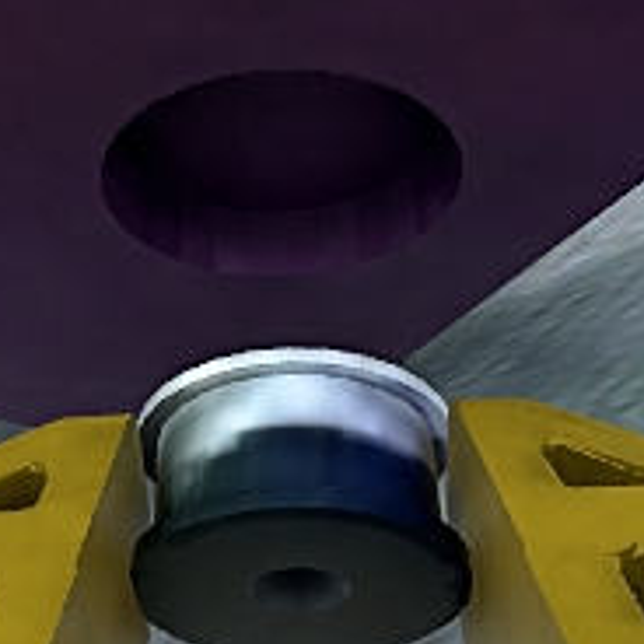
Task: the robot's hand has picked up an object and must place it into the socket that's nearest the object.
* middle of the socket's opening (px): (280,183)
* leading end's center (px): (294,438)
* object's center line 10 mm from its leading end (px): (299,578)
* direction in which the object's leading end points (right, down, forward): [0.02, -0.69, 0.73]
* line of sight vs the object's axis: 60°
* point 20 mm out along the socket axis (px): (292,430)
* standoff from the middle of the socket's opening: 19.0 mm
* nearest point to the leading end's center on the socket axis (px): (291,416)
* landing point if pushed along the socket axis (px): (282,208)
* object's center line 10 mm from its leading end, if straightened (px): (301,585)
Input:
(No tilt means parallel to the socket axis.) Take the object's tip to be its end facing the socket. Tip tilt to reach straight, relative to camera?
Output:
6° toward the camera.
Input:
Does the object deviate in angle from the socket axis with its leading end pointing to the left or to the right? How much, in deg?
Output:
right, 1°
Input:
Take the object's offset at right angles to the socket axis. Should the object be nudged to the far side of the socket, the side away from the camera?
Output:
No
